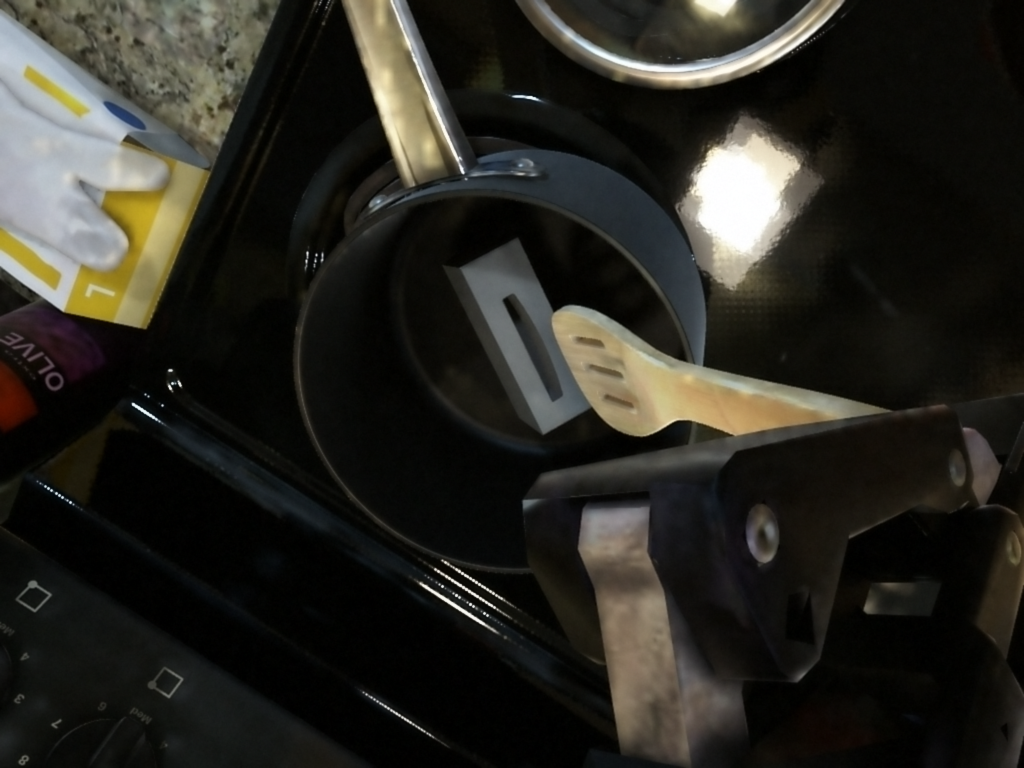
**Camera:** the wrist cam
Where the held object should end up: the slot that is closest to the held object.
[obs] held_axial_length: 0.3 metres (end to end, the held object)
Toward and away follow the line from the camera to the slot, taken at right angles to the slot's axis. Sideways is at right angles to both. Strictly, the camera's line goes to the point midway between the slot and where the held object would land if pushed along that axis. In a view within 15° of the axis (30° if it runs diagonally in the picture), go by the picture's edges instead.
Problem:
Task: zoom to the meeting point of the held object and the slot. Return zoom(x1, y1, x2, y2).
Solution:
zoom(460, 180, 840, 560)
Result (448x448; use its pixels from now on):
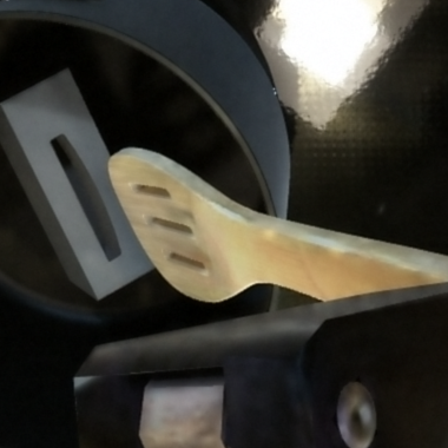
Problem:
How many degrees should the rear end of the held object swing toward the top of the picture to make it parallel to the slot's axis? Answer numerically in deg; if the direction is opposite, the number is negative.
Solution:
-1
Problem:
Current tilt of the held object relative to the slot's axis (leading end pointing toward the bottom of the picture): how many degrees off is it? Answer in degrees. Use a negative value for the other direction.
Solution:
1
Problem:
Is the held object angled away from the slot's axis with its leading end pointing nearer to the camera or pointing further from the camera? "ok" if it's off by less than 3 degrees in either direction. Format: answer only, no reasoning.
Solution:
ok
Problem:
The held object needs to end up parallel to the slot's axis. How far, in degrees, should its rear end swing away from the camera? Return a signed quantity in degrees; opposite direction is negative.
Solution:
1
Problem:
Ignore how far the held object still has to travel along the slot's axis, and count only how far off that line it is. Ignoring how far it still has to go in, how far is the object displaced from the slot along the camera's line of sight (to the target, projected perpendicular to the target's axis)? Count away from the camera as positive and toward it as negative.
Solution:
+14 mm
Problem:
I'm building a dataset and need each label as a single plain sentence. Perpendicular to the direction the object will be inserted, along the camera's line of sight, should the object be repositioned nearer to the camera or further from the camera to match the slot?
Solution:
It should be repositioned nearer to the camera.
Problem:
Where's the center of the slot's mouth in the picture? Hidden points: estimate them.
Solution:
(89, 197)
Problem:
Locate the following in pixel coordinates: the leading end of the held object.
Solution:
(130, 210)
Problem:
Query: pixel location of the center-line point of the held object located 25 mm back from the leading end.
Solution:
(152, 218)
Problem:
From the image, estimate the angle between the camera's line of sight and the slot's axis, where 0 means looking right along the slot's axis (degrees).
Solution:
18
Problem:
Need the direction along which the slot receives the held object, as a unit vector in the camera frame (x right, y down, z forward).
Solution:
[-0.26, -0.15, 0.95]
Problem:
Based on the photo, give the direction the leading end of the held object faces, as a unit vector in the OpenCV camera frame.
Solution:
[-0.25, -0.13, 0.96]
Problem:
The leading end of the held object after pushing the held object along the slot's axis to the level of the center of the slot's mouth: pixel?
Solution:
(122, 207)
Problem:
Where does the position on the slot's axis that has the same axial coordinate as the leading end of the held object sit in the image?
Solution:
(96, 200)
